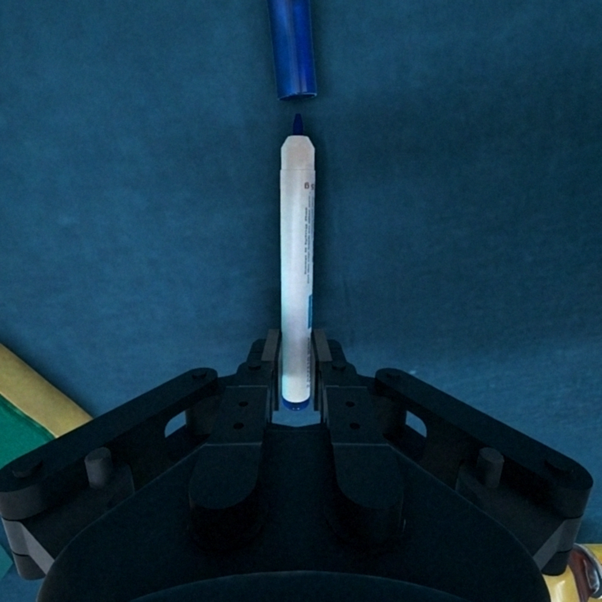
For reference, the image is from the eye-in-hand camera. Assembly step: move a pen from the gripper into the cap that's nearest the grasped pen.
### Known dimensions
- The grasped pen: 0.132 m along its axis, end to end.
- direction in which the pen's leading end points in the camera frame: [0.01, -0.95, -0.32]
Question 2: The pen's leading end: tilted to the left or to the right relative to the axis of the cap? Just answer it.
right
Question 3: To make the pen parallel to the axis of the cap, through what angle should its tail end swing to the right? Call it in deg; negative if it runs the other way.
7
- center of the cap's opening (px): x=297, y=97
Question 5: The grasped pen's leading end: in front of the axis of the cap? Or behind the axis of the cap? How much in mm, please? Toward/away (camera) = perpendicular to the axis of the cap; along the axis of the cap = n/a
Unclear from this view: somewhere between 9 mm in front and 2 mm behind. A closer look or another angle would help.
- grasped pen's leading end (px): x=298, y=114
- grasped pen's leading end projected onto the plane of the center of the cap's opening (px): x=296, y=97
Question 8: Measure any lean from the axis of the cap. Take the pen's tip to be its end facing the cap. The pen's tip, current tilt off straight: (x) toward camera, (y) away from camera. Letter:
y
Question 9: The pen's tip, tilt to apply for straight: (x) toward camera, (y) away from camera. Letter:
x
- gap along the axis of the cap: 5 mm
